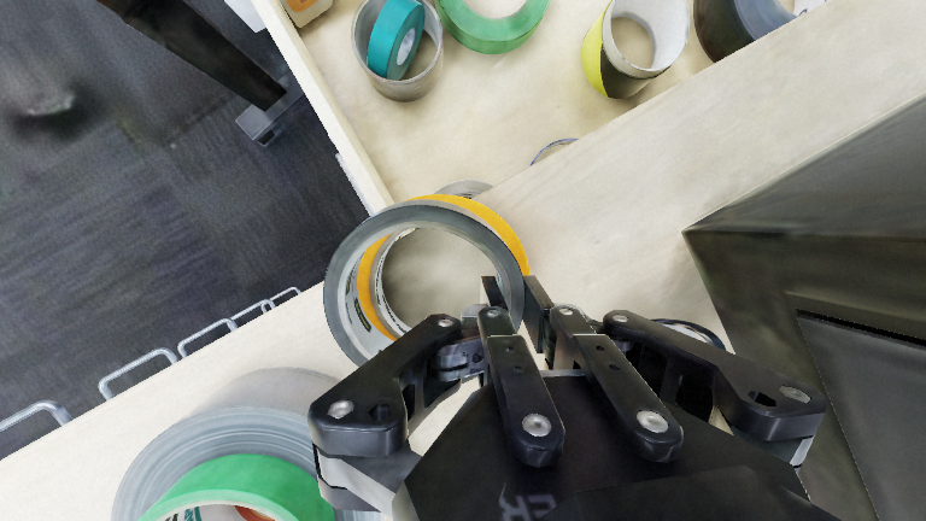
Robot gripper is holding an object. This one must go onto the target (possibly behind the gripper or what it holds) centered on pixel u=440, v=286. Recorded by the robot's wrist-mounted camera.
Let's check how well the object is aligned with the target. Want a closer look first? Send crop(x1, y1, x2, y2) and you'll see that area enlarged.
crop(230, 70, 650, 490)
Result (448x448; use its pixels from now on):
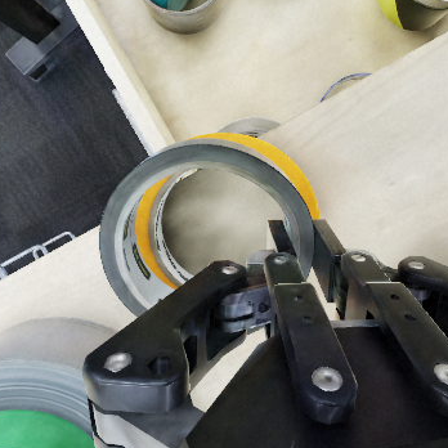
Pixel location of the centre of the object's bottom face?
[211, 231]
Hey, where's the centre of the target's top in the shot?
[224, 230]
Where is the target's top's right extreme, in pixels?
[321, 229]
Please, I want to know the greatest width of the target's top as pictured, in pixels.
196 px
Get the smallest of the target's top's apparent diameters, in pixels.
191 px
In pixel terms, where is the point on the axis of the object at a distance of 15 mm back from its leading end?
[209, 243]
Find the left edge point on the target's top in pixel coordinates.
[124, 232]
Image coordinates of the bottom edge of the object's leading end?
[212, 313]
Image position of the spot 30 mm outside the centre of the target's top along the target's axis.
[225, 243]
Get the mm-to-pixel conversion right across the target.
1.8
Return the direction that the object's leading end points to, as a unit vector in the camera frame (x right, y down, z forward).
[-0.06, -0.29, 0.95]
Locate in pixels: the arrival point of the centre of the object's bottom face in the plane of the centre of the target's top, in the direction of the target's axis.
[211, 226]
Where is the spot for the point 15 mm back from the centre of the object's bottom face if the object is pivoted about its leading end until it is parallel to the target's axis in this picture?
[210, 238]
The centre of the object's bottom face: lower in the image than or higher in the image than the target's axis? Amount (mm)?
Higher, 2.3 mm
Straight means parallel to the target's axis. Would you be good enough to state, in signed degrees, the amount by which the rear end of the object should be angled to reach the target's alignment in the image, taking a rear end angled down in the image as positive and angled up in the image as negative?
-10°
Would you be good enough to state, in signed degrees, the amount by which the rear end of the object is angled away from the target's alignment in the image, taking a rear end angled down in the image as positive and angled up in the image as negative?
+10°
